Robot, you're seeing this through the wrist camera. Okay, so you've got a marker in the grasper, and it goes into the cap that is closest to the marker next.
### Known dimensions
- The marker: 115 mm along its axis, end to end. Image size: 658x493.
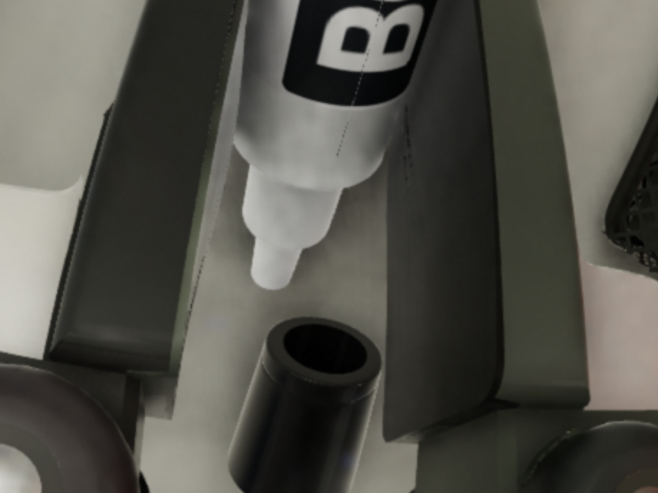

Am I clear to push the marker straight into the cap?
No. Tilt the marker's tail end 2.7° to the left and 21.8° away from the viewer, pivoting on its leading end. Move the marker 9 mm to the right and 5 mm toward the viewer. Then guide it straight in.
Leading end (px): (269, 278)
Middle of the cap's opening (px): (325, 347)
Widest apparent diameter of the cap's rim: 86 px
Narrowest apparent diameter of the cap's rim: 46 px
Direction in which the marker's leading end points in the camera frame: [-0.19, 0.79, 0.58]
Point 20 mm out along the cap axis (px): (363, 208)
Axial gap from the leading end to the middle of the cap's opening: 6 mm
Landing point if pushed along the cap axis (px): (262, 313)
